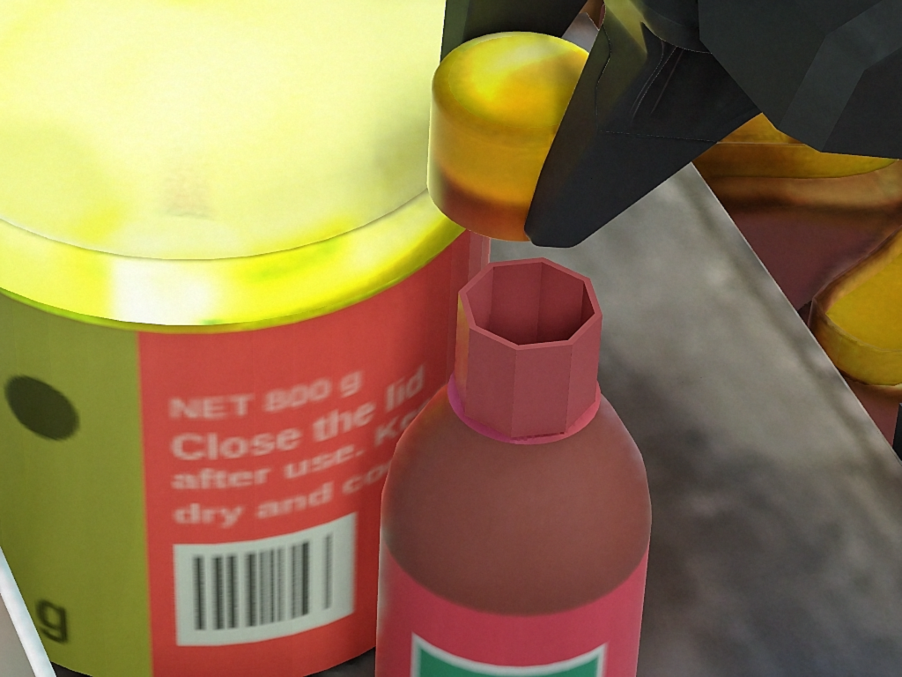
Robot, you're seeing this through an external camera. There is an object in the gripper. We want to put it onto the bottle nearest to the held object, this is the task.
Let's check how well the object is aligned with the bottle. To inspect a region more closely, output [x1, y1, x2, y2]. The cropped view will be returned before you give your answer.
[220, 20, 720, 520]
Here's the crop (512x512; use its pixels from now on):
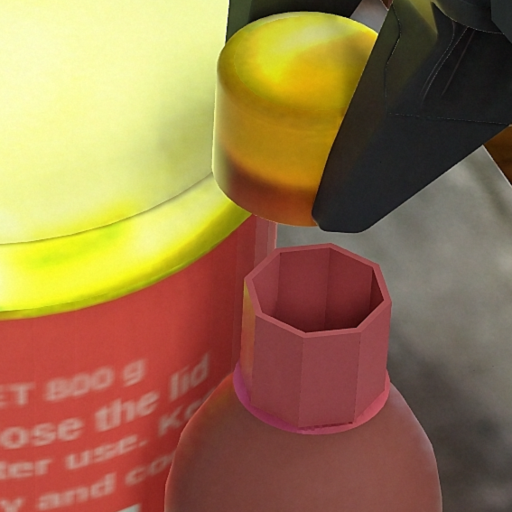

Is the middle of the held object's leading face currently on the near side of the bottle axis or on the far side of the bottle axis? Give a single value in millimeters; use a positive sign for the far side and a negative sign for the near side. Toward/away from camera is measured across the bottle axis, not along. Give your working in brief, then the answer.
Lower end at (302, 174), bottle at (317, 289)
Gap along the axis ≈ 30.1 mm
Pushed straight on, it lands at (294, 296)
Its miss has a component of 8.5 px to the near side
Scale that way ≈ 3.39 px/mm
Offset = 8.5 / 3.39 = 2.5 mm
Answer: -2.5

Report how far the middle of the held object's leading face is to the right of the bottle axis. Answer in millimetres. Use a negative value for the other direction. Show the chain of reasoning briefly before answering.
Lower end at (302, 174), bottle at (317, 289)
Gap along the axis ≈ 30.1 mm
Pushed straight on, it lands at (294, 296)
Its miss has a component of 22.4 px left
Scale that way ≈ 5.2 px/mm
Offset = 22.4 / 5.2 = 4.3 mm
Answer: -4.3

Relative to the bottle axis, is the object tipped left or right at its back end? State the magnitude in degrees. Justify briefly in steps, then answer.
Lower end at (302, 174)
20 mm back along its center line: (308, 90)
If it were straight, that would be at (307, 90)
The difference has a component of 0.5 px right
At about 5.46 px/mm, that's 0.5 / 5.46 = 0.1 mm
Its back end leans asin(0.1 / 20) = 0° that way
Answer: 0°

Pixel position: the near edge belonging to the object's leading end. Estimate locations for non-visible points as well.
(298, 231)

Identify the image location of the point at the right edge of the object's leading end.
(390, 181)

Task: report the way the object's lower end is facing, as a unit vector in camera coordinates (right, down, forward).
[-0.04, 0.75, 0.67]

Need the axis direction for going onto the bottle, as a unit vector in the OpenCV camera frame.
[-0.04, 0.75, 0.66]

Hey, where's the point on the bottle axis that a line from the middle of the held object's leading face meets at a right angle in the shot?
(326, 168)
